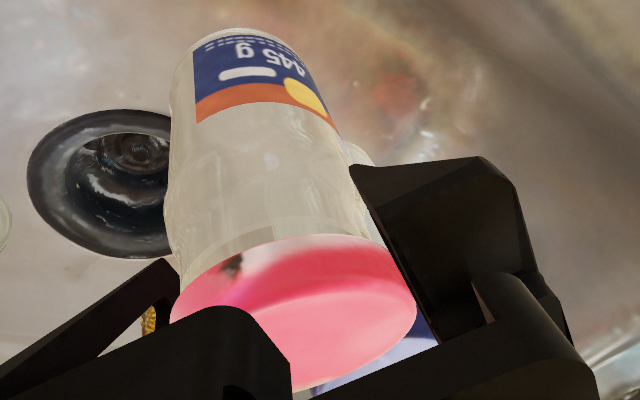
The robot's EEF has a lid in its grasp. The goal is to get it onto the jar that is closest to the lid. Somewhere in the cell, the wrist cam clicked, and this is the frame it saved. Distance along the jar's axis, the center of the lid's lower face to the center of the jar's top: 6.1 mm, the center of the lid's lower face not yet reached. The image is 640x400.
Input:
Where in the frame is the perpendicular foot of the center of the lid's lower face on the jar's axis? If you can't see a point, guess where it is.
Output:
(287, 303)

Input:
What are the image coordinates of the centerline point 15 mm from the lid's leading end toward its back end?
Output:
(299, 347)

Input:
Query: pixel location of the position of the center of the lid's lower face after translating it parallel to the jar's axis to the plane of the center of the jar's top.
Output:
(285, 287)

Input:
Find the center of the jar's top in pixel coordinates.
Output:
(284, 287)

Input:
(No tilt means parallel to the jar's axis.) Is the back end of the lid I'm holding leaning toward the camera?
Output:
No.

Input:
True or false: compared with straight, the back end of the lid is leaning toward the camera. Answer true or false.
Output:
false

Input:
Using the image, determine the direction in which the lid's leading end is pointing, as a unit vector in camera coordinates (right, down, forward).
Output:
[-0.25, -0.71, 0.65]

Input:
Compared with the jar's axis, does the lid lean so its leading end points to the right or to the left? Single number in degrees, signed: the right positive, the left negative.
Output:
-1

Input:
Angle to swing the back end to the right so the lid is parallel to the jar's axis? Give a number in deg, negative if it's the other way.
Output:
-1

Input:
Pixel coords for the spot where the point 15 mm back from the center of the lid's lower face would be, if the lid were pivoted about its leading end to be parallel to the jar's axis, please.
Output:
(297, 345)

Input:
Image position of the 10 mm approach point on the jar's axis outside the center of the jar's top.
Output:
(289, 313)

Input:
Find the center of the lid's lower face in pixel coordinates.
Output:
(288, 303)
